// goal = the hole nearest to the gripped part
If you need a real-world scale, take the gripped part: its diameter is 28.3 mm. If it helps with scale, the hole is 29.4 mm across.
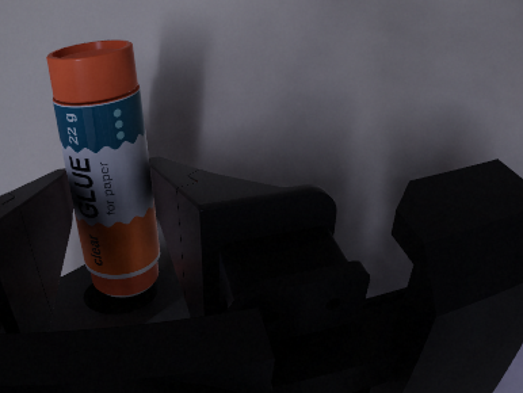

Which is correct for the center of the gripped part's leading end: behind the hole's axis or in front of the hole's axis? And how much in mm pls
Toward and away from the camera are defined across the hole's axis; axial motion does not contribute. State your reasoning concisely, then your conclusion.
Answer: Leading end at [126, 279], hole at [120, 292]
Gap along the axis ≈ 6.0 mm
Pushed straight in, it lands at [128, 292]
Its miss has a component of 1.3 px toward the viewer
Scale that way ≈ 1.36 px/mm
Offset = 1.3 / 1.36 = 1.0 mm
Answer: in front, 1.0 mm

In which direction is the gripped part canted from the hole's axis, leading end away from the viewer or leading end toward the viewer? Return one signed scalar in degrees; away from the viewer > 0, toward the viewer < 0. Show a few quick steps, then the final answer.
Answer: If it were straight, the gripped part would be seen about 59° from end-on
It's seen about 52° from end-on
Its tail end leans 59 - 52 = 7° toward the viewer, so its leading end points away from the viewer
Answer: 7

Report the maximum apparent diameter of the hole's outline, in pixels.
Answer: 75 px

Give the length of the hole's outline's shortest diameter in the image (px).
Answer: 40 px

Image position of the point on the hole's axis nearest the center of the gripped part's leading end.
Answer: [118, 279]

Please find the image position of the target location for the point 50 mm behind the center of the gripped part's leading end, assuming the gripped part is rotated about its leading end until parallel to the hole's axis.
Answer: [106, 157]
